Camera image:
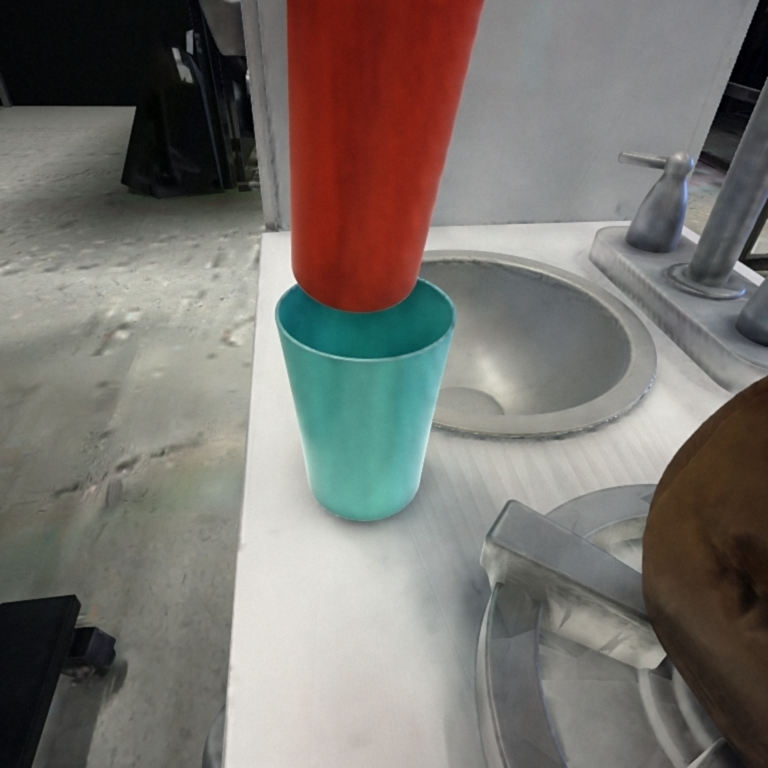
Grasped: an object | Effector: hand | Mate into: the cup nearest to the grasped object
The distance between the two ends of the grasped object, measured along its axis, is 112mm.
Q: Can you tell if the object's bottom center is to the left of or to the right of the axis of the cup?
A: left
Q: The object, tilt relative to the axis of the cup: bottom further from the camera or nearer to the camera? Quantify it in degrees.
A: 15° further
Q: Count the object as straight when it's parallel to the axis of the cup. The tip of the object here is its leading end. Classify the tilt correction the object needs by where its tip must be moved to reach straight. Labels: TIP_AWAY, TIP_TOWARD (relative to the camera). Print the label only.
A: TIP_TOWARD
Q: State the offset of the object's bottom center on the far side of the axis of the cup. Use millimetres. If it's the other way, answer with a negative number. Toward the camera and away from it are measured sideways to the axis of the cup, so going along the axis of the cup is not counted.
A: 7.9
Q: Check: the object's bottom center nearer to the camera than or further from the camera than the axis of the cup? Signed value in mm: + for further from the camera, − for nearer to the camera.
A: 7.9
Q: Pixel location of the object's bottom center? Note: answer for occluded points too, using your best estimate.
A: (354,270)
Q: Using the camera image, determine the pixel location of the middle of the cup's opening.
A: (366,308)
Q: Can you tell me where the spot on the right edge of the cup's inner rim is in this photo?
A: (452,309)
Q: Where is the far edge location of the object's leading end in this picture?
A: (356,231)
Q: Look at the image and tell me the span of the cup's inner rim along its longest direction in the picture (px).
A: 174
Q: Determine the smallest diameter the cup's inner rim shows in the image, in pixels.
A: 89
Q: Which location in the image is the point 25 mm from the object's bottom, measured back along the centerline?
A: (363,189)
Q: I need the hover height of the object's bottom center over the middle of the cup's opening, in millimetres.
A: 7.1
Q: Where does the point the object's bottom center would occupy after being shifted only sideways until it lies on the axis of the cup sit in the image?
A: (366,284)
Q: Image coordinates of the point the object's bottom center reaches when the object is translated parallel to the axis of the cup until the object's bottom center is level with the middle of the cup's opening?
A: (354,293)
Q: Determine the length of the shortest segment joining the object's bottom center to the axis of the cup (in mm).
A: 8.5
